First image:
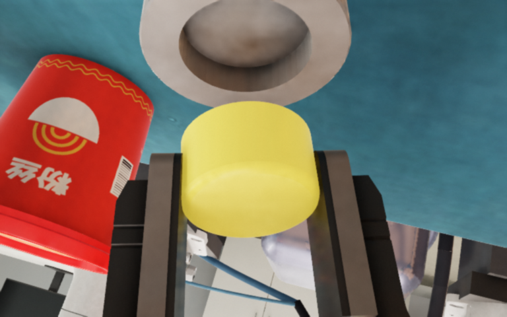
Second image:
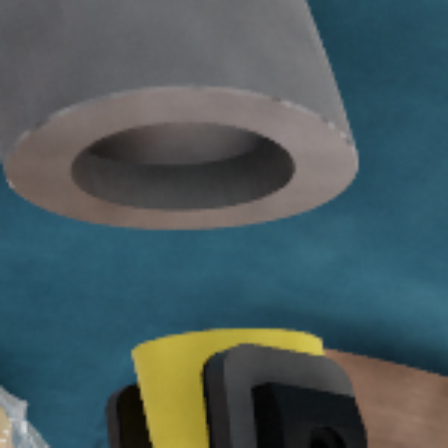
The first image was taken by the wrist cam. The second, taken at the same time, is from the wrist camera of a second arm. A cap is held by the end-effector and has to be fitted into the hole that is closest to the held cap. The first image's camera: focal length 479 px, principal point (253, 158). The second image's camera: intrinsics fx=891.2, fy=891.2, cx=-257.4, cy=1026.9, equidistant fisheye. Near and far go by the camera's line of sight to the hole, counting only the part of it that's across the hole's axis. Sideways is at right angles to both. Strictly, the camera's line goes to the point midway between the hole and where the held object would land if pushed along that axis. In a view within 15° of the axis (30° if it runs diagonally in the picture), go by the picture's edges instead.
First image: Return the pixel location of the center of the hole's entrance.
(245, 50)
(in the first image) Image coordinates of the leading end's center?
(246, 145)
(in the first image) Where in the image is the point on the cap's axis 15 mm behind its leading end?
(250, 198)
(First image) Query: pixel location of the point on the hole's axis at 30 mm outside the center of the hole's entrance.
(245, 141)
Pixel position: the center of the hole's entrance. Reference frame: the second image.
(183, 170)
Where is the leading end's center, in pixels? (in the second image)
(226, 345)
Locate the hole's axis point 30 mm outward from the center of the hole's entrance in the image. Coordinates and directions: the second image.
(216, 332)
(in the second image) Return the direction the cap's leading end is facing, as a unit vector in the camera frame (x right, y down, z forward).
[-0.23, -0.84, -0.49]
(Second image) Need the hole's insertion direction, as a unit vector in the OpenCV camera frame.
[-0.14, -0.88, -0.45]
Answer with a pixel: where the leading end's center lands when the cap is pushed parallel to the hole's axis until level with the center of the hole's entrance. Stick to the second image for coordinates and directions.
(191, 172)
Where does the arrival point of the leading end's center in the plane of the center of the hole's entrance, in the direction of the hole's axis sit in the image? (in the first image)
(246, 46)
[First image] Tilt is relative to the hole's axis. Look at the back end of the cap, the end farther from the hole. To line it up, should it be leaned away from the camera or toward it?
Away
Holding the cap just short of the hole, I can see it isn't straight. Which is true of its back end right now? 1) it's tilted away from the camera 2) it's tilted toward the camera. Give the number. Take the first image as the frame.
2
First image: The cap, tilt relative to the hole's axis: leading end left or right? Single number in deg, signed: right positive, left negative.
-4
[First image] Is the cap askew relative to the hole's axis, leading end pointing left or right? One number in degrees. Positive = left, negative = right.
4
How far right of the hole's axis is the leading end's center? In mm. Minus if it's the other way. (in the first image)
0
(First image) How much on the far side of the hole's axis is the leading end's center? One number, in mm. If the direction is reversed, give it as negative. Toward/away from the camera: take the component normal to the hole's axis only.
-2
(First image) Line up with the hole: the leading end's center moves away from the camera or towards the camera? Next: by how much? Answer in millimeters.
Away, 2 mm
